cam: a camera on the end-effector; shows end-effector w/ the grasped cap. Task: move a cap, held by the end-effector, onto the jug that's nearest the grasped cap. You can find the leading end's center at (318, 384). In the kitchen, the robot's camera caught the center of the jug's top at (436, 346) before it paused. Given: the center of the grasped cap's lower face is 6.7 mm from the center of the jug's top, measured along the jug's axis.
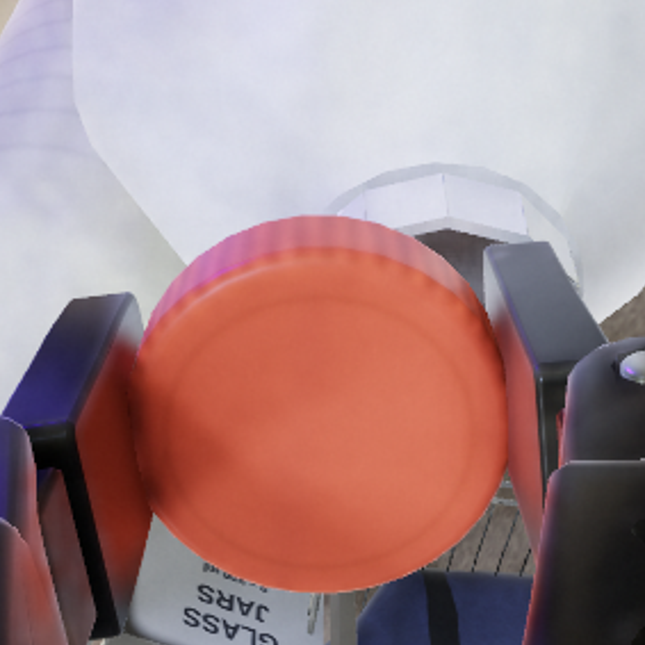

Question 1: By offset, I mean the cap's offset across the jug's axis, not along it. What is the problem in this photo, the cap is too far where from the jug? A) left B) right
A
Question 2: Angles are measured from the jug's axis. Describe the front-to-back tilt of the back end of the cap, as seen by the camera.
Leaning toward the camera
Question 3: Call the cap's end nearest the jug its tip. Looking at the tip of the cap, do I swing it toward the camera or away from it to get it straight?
Toward
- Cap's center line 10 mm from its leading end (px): (318, 427)
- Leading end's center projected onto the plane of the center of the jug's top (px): (319, 346)
